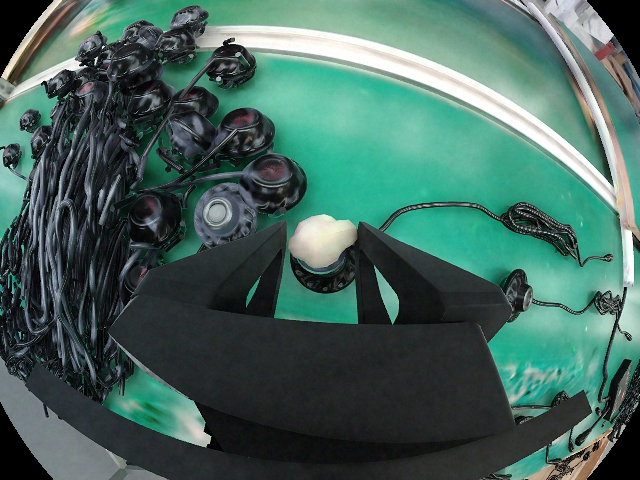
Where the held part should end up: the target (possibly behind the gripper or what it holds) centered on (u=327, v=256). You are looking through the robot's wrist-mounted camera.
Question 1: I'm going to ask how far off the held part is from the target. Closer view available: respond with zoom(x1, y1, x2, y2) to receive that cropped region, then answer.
zoom(270, 190, 370, 290)
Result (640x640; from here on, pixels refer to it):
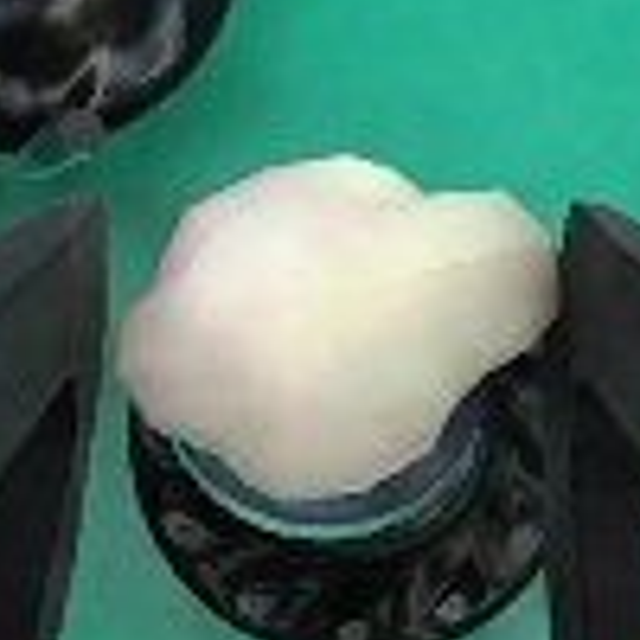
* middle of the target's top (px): (367, 428)
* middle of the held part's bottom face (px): (322, 375)
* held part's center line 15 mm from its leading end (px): (329, 318)
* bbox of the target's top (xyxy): [252, 314, 480, 543]
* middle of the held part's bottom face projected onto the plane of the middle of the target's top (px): (318, 383)
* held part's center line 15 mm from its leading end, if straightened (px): (330, 359)
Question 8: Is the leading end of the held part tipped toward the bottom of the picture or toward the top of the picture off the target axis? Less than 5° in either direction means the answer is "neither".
down
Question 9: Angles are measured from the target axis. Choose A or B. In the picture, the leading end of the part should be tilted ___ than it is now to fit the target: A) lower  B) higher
B
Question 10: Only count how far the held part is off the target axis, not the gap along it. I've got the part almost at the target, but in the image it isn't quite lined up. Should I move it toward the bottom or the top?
bottom
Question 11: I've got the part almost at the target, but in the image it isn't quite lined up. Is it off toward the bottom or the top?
top
